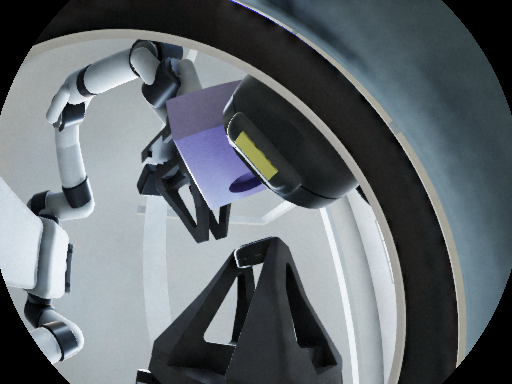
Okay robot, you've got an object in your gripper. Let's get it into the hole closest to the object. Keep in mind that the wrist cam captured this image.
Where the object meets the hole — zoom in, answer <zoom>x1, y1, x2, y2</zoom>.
<zoom>150, 150, 310, 310</zoom>
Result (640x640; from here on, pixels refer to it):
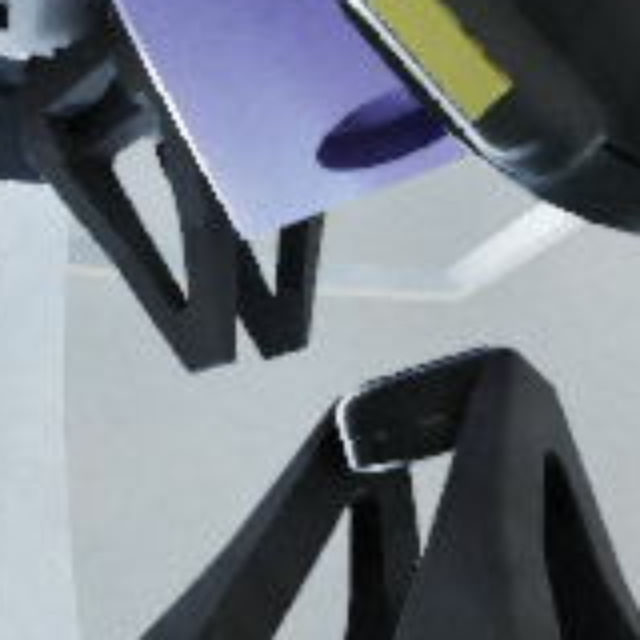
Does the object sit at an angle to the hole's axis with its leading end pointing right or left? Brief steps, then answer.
Leading end at (422, 363)
10 mm back along its center line: (442, 425)
If it were straight, that would be at (449, 423)
The difference has a component of 7.3 px left
At about 6.68 px/mm, that's 7.3 / 6.68 = 1.1 mm
Its tail end leans asin(1.1 / 10) = 6° that way, so its leading end points right
So: right
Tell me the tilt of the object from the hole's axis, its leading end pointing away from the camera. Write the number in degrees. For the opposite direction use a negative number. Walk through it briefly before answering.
If it were straight, the object would be seen about 87° from end-on
It's seen about 89° from end-on
Its tail end leans 89 - 87 = 2° away from the camera, so its leading end points toward the camera
So: -2
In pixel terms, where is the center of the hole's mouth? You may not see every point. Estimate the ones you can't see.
(406, 124)
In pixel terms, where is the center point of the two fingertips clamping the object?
(443, 388)
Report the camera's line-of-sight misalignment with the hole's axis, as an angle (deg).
70°
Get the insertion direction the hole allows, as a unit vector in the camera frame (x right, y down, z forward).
[-0.40, -0.87, 0.29]
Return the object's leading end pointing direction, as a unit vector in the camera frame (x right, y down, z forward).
[-0.30, -0.92, 0.27]
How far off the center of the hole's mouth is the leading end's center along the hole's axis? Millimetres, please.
36.2 mm
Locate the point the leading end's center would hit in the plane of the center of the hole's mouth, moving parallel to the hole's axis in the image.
(333, 154)
